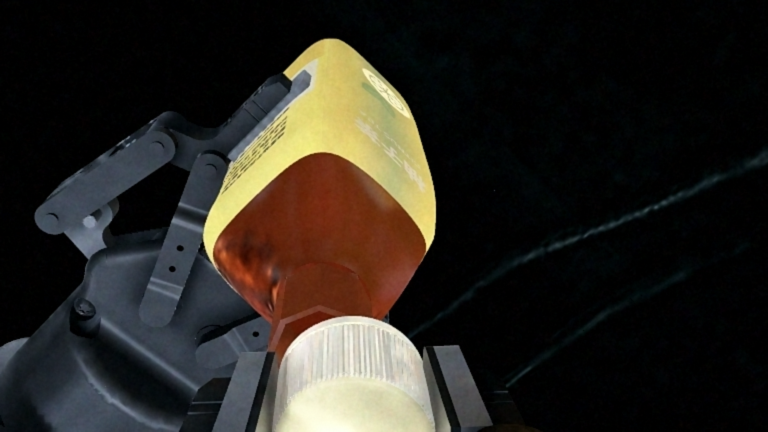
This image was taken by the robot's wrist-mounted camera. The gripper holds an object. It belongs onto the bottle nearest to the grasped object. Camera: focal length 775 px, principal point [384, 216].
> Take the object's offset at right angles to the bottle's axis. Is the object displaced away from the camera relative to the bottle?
No
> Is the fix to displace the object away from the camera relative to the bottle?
Yes
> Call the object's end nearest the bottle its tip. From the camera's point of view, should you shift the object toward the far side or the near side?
The far side
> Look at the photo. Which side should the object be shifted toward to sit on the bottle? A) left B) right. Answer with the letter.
A
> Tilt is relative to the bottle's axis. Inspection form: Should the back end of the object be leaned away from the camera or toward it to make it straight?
The back end should be leaned 7° away from the camera.
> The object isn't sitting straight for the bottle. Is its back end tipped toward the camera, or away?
Toward
